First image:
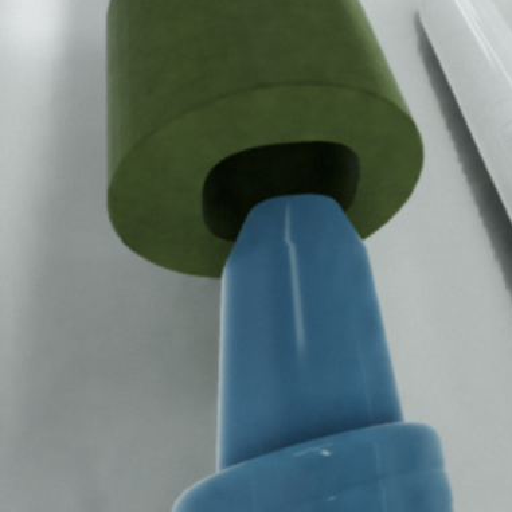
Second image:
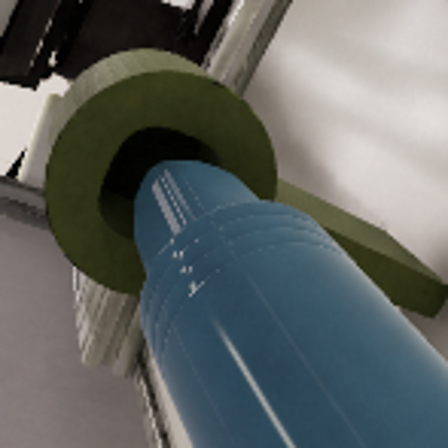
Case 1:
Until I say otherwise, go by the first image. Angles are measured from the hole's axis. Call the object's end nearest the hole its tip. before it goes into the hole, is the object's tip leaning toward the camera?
yes
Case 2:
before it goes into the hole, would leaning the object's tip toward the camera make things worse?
yes
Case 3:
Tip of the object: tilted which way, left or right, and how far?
6.9° to the right
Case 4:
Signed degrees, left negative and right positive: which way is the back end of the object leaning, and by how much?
-6.9°
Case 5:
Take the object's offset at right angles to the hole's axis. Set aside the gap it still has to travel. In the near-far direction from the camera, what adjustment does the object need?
Move it nearer the camera.
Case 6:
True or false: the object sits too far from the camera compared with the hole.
True
